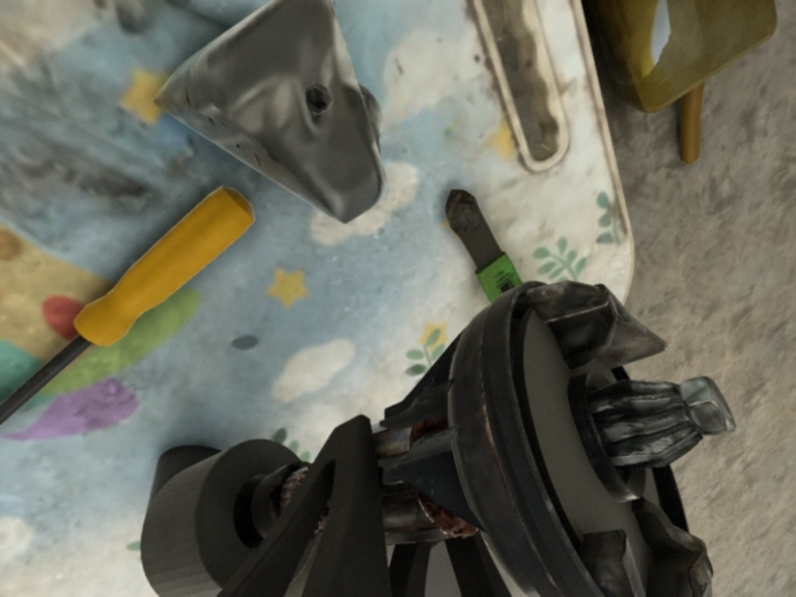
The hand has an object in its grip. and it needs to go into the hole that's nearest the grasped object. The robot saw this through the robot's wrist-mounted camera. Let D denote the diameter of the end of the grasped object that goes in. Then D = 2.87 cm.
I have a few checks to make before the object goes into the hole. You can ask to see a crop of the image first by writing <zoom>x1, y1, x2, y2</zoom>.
<zoom>190, 297, 490, 597</zoom>
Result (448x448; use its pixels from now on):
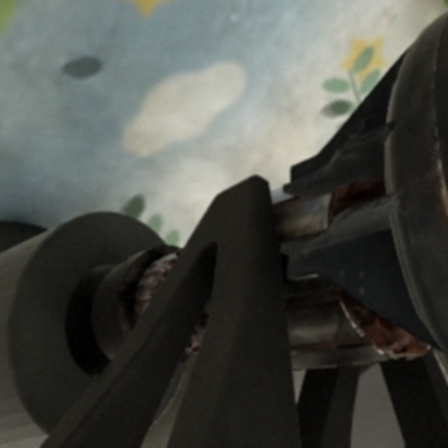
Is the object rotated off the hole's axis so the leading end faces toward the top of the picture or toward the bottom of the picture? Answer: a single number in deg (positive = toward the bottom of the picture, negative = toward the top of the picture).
-3
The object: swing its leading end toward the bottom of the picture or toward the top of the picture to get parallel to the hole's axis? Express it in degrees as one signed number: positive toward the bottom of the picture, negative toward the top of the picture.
3
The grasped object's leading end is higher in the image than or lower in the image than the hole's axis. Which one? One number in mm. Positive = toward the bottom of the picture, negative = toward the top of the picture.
-0.3
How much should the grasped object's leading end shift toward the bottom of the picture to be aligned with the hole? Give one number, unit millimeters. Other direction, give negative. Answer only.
0.3
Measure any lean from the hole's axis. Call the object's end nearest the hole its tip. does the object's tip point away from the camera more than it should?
yes
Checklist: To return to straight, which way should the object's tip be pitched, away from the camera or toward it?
The tip should be pitched 9° toward the camera.
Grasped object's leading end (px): (134, 311)
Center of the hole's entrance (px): (112, 319)
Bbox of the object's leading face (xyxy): [89, 260, 175, 366]
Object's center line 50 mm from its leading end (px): (246, 285)
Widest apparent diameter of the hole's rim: 116 px
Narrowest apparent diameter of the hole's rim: 89 px
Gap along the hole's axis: 10.1 mm
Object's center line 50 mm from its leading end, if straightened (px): (266, 267)
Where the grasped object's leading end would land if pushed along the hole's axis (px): (112, 318)
